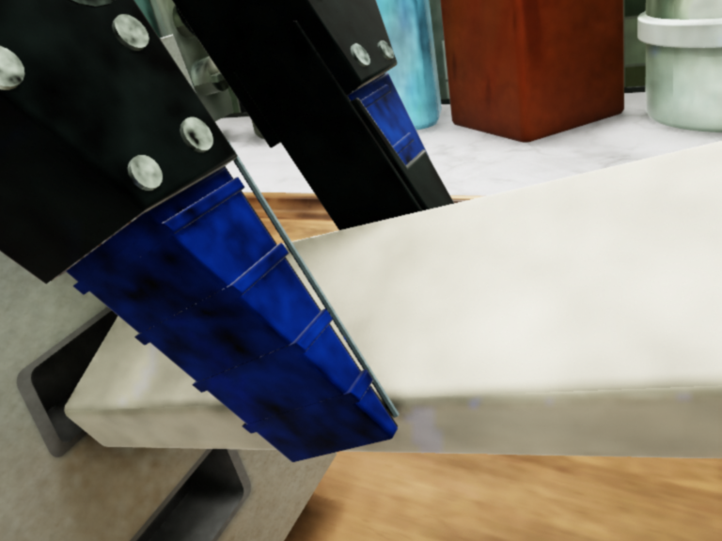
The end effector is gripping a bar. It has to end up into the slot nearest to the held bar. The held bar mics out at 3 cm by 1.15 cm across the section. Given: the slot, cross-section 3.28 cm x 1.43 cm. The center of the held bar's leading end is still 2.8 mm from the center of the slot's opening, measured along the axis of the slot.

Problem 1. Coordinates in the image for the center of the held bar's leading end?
(122, 356)
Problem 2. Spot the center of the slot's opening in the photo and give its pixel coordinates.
(112, 355)
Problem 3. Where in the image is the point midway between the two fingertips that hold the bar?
(398, 363)
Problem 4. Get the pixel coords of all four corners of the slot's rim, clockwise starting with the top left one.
(27, 373), (153, 278), (180, 340), (63, 447)
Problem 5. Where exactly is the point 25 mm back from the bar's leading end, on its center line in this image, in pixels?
(222, 344)
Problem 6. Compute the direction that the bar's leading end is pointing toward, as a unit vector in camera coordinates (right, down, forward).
[-0.74, 0.23, 0.63]
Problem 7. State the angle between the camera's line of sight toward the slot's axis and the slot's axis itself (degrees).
40°
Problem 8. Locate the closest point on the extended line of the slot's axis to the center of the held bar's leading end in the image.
(122, 355)
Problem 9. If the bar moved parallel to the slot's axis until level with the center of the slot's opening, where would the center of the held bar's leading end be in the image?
(112, 356)
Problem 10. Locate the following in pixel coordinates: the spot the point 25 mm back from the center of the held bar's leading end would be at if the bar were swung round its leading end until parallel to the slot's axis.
(228, 353)
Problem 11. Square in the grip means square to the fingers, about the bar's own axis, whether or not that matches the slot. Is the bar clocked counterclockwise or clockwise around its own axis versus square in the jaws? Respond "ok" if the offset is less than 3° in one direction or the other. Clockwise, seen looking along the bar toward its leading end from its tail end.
Counterclockwise
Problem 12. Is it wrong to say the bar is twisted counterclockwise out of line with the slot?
No
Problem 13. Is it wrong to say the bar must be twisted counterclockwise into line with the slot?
Yes
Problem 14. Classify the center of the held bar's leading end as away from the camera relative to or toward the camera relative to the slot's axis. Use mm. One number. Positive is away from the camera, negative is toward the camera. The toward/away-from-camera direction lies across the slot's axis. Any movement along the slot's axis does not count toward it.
0
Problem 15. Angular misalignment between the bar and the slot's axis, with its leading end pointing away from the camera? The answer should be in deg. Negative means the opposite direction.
+3
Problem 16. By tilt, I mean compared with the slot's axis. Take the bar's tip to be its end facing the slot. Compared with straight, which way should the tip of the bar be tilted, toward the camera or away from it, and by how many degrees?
Toward the camera, 3°
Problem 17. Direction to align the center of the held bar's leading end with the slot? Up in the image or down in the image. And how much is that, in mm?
0 mm
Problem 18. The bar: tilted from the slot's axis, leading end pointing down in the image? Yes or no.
Yes
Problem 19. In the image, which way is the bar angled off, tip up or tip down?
Tip down
